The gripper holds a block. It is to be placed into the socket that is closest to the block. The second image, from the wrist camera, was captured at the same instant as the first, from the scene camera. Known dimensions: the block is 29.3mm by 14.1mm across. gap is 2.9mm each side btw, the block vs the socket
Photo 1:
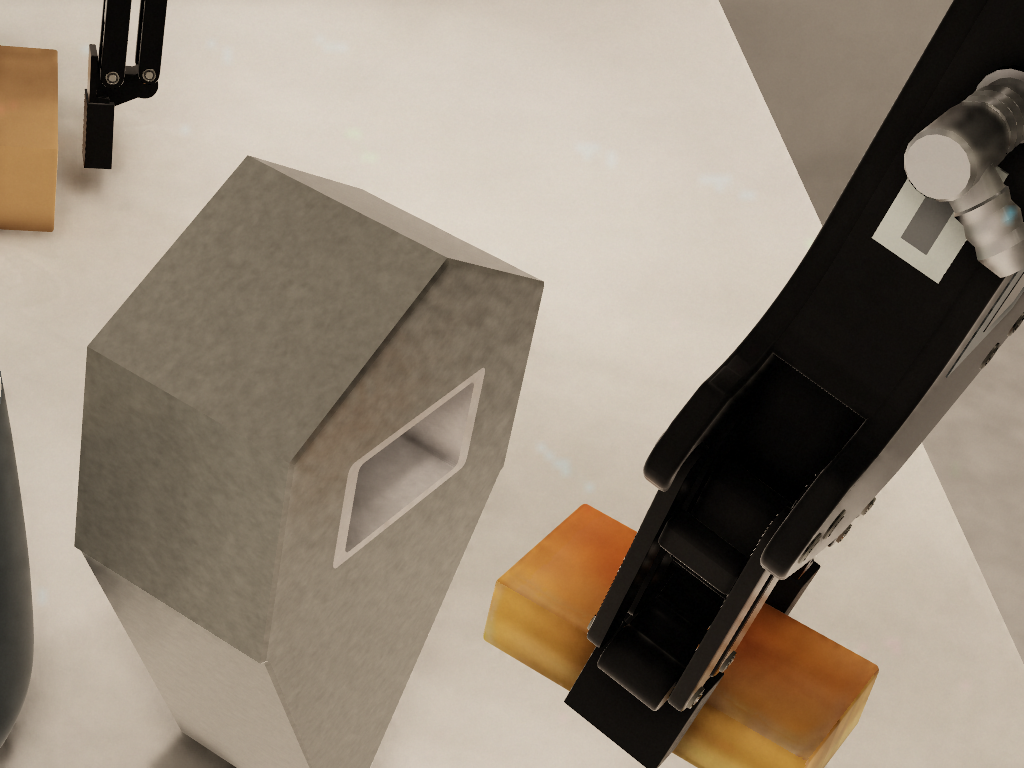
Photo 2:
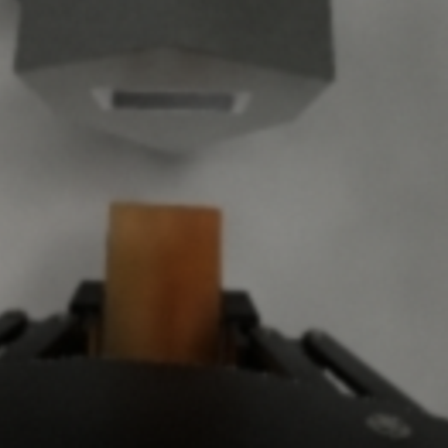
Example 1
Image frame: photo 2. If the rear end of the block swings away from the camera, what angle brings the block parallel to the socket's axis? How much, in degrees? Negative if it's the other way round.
0
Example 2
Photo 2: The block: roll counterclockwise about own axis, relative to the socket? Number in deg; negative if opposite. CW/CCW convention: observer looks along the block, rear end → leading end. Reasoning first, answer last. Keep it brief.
Across its leading end, its midline runs from (112, 203) to (220, 208)
Matched to the socket, that would run from (112, 203) to (220, 208)
So it's rolled about 0°
=> 0
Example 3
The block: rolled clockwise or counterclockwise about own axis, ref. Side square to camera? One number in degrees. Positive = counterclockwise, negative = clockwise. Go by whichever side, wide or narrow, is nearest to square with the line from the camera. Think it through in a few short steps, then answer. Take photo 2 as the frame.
Across its leading end, its midline runs from (112, 203) to (220, 208)
Square to the camera, that would run from (112, 202) to (219, 208)
So it's rolled about 1° counterclockwise
=> 1
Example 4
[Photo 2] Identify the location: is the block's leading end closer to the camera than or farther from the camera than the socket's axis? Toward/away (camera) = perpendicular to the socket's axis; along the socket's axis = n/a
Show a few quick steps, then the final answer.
Photo 2: leading end at (165, 205), socket at (170, 101)
Photo 1: leading end at (532, 568), socket at (411, 465)
Let g be the gap along the axis, d the offset away from photo 2's camera, and s the offset to the right in photo 2
s ≈ -0.3 mm
In photo 2 it looks 28.4 mm out along the axis: 0.97 g + 0.25 d = 28.4
In photo 1 it looks 5.1 mm across the axis (down is positive): 0.76 d - 0.65 s = 5.1
Solving: g = 27.6 mm, d = 6.5 mm
=> Farther
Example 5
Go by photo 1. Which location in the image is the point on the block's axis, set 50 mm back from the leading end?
(785, 713)
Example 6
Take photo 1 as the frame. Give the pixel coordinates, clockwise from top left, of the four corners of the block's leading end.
(494, 579), (584, 499), (568, 558), (479, 640)
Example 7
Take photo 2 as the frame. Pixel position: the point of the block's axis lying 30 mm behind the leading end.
(161, 325)
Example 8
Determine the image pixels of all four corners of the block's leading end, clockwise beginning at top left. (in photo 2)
(109, 201), (222, 207), (217, 209), (115, 204)
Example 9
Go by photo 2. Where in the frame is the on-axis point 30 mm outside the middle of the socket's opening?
(166, 213)
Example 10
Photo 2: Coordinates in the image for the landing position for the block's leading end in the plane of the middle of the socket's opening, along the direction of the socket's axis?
(169, 107)
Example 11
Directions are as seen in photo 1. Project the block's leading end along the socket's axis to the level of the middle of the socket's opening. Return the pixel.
(404, 495)
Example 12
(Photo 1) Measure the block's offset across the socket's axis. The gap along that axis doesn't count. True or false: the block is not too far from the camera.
False
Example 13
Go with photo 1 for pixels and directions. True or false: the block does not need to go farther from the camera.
True
